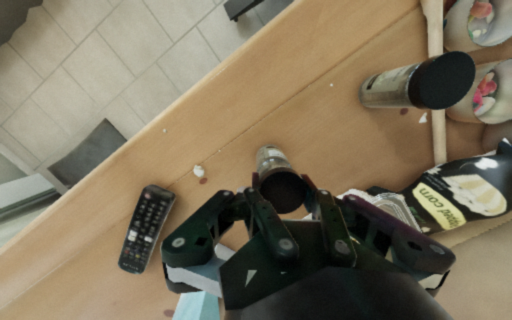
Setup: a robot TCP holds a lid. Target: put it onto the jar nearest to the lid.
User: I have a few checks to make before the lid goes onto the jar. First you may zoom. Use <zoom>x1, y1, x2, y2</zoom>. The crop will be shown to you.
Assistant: <zoom>230, 130, 330, 230</zoom>
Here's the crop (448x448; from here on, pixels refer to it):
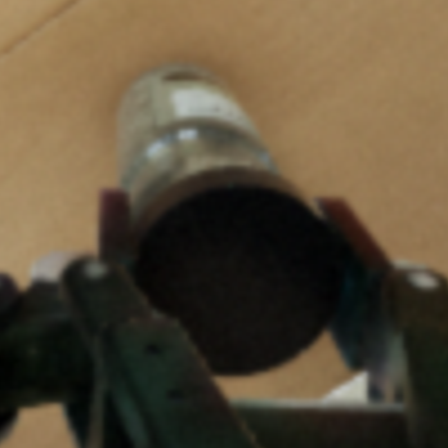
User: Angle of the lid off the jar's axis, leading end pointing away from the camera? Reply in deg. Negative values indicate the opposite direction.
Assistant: 0
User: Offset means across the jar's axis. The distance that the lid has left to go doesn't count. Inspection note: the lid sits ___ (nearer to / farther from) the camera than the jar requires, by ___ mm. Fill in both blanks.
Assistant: Farther from, 6 mm
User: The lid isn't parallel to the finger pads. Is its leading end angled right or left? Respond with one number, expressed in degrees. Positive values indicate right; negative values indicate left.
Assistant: 0
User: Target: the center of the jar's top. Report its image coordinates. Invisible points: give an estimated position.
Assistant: (208, 234)
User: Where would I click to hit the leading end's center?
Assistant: (228, 261)
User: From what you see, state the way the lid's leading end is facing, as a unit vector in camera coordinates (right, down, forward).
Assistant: [-0.01, -0.31, 0.95]
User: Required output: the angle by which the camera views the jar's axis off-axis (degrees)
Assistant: 26 degrees
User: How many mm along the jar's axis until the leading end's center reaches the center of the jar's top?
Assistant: 3 mm
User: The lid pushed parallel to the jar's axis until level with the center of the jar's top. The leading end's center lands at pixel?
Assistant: (225, 254)
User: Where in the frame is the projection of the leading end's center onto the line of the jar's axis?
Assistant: (210, 240)
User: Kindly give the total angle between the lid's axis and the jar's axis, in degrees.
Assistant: 0 degrees
